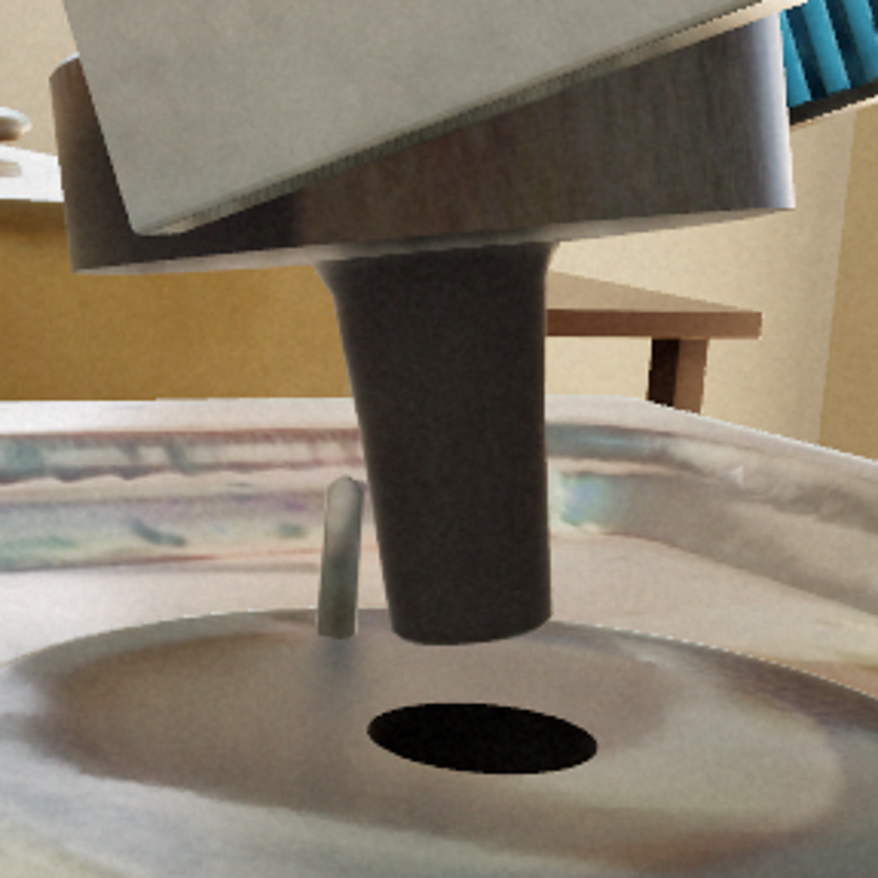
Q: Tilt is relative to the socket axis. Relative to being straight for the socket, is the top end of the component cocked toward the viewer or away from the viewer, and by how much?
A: Away from the viewer, 4.6°

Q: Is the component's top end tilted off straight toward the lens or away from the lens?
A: Away from the lens, 4.6 degrees.

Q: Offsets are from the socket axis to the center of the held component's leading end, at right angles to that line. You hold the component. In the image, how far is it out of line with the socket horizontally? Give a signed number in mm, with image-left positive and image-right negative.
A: +2 mm

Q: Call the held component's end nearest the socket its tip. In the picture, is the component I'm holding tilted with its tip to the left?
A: No

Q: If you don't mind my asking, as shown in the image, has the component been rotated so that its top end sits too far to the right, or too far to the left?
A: Its top end sits 10.2° too far to the left.
